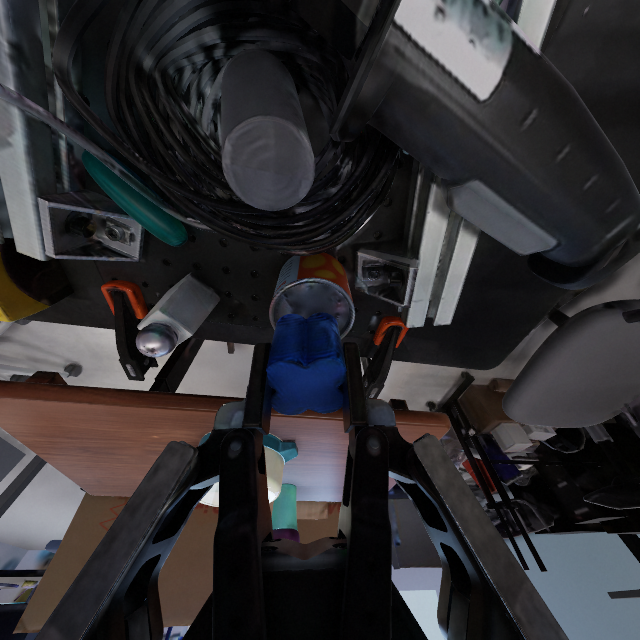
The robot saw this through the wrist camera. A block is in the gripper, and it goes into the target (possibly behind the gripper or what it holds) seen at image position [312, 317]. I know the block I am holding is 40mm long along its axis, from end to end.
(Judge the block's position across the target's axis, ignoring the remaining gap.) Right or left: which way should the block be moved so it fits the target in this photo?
right
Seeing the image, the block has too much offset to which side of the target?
The left
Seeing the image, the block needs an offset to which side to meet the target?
The right
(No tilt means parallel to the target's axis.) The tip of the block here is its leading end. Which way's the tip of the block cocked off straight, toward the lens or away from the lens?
Away
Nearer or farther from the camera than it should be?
nearer
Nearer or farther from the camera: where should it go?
farther
